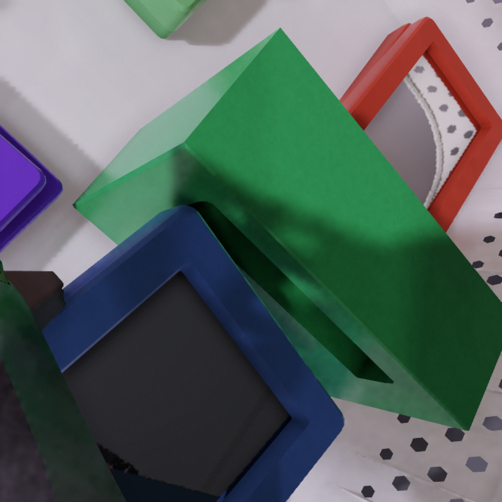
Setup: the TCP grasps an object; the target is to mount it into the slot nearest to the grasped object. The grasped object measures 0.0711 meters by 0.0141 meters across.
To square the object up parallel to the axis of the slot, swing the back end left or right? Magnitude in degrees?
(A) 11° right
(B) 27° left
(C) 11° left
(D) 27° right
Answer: A
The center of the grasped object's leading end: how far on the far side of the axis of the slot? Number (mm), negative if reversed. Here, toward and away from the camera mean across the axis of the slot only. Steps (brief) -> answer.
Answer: Leading end at [263, 316], slot at [293, 301]
Gap along the axis ≈ 7.3 mm
Pushed straight in, it lands at [278, 294]
Its miss has a component of 1.7 px farther from the camera
Scale that way ≈ 1.4 px/mm
Offset = 1.7 / 1.4 = 1.2 mm
Answer: 1.2
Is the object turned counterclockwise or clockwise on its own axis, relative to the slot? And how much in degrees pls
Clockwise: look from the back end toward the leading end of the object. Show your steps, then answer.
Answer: Across its leading end, its midline runs from [181, 202] to [335, 416]
Matched to the slot, that would run from [182, 202] to [333, 415]
So it's rolled about 1° counterclockwise
Answer: 1° counterclockwise
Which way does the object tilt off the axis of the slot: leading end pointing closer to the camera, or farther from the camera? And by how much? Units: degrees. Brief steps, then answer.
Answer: If it were straight, the object would be seen about 72° from end-on
It's seen about 68° from end-on
Its back end leans 72 - 68 = 4° closer to the camera, so its leading end points farther from the camera
Answer: 4° farther
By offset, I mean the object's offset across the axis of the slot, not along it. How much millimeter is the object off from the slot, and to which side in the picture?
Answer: 4.2 mm to the left
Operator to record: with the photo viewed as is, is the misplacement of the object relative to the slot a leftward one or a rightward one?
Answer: Leftward
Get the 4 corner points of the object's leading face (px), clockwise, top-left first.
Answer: [169, 206], [193, 198], [353, 421], [319, 410]
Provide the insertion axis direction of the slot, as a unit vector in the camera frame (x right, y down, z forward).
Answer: [0.52, -0.76, 0.39]
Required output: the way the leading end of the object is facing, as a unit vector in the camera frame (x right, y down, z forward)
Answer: [0.66, -0.61, 0.43]
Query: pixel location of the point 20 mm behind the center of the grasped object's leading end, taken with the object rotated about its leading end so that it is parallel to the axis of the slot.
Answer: [220, 385]
